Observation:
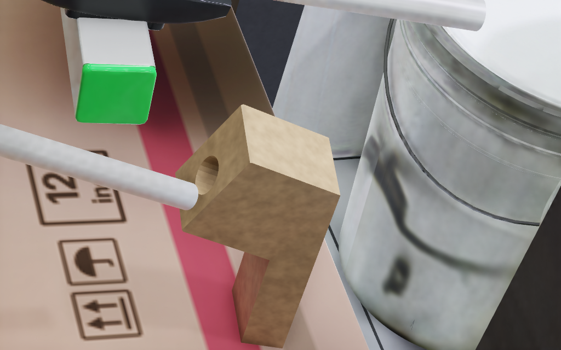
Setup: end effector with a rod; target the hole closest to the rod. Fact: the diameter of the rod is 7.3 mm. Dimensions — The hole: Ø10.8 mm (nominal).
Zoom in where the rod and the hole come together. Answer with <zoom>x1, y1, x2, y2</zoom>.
<zoom>20, 110, 230, 320</zoom>
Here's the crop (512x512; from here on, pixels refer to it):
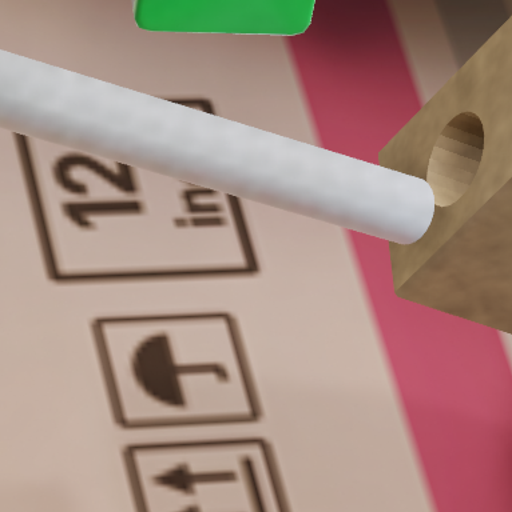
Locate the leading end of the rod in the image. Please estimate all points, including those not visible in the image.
(410, 211)
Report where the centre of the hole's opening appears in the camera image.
(455, 158)
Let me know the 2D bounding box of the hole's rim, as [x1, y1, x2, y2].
[426, 111, 484, 206]
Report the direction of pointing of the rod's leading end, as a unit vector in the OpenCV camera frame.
[0.67, 0.22, 0.70]
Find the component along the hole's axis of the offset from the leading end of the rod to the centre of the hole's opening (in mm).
6
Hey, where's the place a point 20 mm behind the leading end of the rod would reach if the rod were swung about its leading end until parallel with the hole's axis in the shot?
(250, 156)
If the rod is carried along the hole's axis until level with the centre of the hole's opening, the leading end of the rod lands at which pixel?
(455, 226)
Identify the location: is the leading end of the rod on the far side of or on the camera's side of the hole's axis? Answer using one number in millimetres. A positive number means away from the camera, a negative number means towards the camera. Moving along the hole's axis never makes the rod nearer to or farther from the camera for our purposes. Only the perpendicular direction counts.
-5
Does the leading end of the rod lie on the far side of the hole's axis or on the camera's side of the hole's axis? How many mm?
5 mm to the camera's side
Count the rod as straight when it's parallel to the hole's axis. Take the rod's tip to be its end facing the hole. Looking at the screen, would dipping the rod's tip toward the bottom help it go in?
Yes
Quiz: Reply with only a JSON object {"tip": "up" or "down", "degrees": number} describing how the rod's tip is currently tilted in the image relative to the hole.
{"tip": "up", "degrees": 2}
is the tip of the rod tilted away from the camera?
yes
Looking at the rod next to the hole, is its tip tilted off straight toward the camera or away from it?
Its tip is tilted off away from the camera.
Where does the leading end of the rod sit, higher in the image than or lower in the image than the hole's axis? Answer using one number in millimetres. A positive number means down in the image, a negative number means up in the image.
7
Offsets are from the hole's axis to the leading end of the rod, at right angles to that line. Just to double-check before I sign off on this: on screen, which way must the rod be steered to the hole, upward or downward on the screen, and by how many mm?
Upward, 7 mm
